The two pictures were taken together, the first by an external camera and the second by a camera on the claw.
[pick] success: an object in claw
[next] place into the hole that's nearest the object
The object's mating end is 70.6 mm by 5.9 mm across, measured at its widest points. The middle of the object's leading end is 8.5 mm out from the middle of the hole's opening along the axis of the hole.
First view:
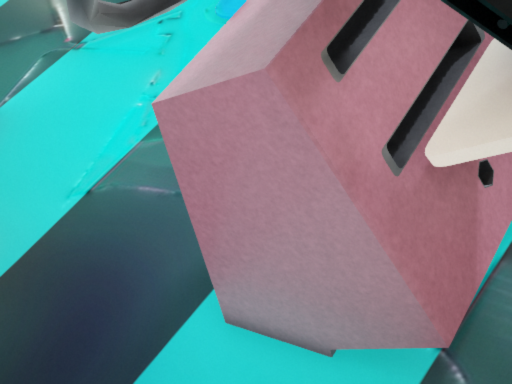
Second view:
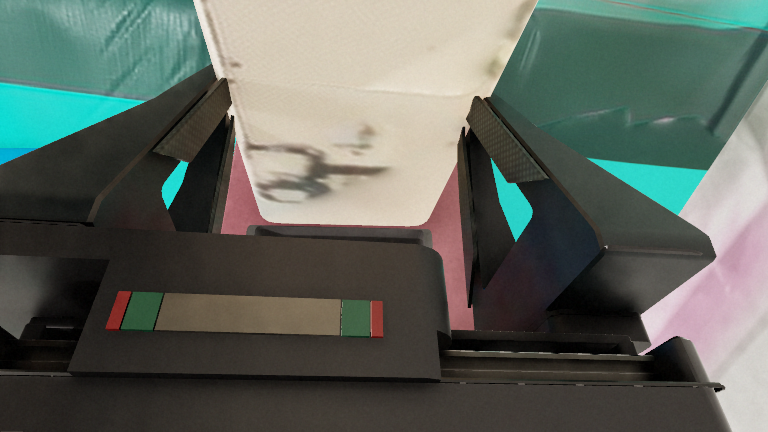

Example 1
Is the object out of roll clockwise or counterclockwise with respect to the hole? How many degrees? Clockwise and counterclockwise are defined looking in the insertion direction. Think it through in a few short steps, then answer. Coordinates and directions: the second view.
Across its leading end, its midline runs from [270, 217] to [418, 221]
Matched to the hole, that would run from [270, 216] to [418, 222]
So it's rolled about 1° counterclockwise
Answer: counterclockwise, 1°

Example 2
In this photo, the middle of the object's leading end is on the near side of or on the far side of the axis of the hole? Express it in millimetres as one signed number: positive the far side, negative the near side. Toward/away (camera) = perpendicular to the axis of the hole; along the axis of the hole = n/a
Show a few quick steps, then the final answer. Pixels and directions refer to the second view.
The second view: leading end at [345, 219], hole at [340, 237]
The first view: leading end at [462, 98], hole at [437, 89]
Let g be the gap along the axis, d the offset away from the second view's camera, and s the offset to the right in the second view
s ≈ 1.9 mm
In the second view it looks 7.8 mm out along the axis: 0.47 g + 0.88 d - 0.01 s = 7.8
In the first view it looks 7.3 mm out along the axis: 0.83 g + 0.26 d - 0.49 s = 7.3
Solving: g = 8.6 mm, d = 4.3 mm
Answer: 4.3

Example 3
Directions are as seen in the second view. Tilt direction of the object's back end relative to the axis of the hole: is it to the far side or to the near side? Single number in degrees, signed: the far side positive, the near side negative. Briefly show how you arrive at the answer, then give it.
If it were straight, the object would be seen about 30° from end-on
It's seen about 26° from end-on
Its back end leans 30 - 26 = 4° to the near side, so its leading end points to the far side
Answer: -4

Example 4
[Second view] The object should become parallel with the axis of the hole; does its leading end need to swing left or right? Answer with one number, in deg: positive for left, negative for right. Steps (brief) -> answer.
Leading end at [345, 219]
50 mm back along its center line: [352, 153]
If it were straight, that would be at [349, 145]
The difference has a component of 3.7 px right
At about 2.99 px/mm, that's 3.7 / 2.99 = 1.2 mm
Its back end leans asin(1.2 / 50) = 1° that way, so its leading end points left
Answer: -1

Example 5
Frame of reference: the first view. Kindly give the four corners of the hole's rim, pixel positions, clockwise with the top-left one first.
[469, 17], [482, 40], [400, 171], [385, 146]

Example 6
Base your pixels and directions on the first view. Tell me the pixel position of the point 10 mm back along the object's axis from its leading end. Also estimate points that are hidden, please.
[487, 90]

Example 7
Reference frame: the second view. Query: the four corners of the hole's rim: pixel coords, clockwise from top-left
[255, 225], [423, 229], [425, 249], [252, 246]

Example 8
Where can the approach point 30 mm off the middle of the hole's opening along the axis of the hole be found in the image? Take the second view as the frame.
[341, 201]

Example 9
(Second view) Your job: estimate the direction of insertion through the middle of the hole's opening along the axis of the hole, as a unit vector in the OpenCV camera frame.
[-0.09, 0.51, 0.86]

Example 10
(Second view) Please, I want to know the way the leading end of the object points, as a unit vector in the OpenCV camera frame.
[-0.12, 0.45, 0.89]

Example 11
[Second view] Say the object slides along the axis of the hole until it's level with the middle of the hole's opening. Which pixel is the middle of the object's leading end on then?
[345, 229]

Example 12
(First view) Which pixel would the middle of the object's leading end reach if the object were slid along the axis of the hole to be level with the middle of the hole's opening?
[441, 103]

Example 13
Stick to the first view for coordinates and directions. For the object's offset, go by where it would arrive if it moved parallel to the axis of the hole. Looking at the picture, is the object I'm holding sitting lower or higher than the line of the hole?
lower

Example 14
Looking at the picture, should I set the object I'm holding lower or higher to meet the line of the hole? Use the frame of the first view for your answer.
higher

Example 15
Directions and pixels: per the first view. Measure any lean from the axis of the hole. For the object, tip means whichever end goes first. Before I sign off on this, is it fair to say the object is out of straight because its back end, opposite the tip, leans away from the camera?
No

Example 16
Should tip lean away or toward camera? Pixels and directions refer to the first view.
toward
